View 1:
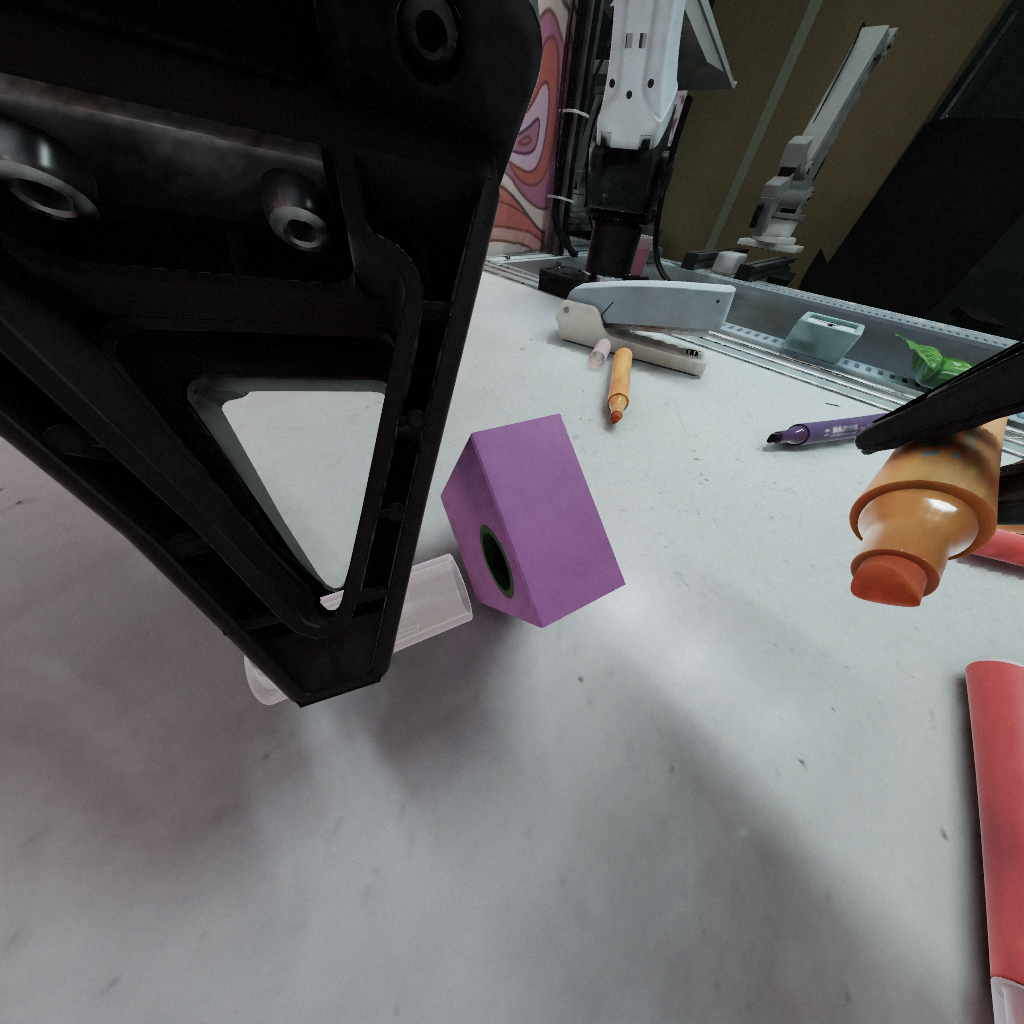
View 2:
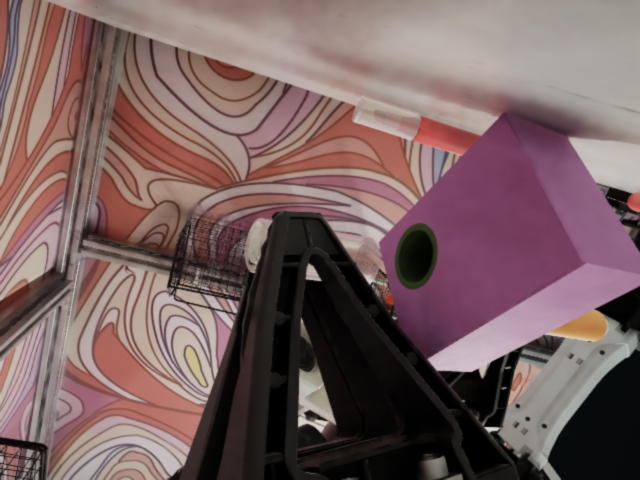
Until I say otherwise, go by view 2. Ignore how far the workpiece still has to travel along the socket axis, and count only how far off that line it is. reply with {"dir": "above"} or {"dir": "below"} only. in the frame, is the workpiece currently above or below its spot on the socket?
{"dir": "below"}
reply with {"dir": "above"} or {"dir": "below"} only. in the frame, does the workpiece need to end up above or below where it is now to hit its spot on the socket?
{"dir": "above"}
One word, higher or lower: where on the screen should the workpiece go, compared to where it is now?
higher
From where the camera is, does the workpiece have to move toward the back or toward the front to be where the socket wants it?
front
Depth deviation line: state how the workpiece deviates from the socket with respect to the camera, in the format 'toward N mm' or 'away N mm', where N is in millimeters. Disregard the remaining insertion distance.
away 8 mm
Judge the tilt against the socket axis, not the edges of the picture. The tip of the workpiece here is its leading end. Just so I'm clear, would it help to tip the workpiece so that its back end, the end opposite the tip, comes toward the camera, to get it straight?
No
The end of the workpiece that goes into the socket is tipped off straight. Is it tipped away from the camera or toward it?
away
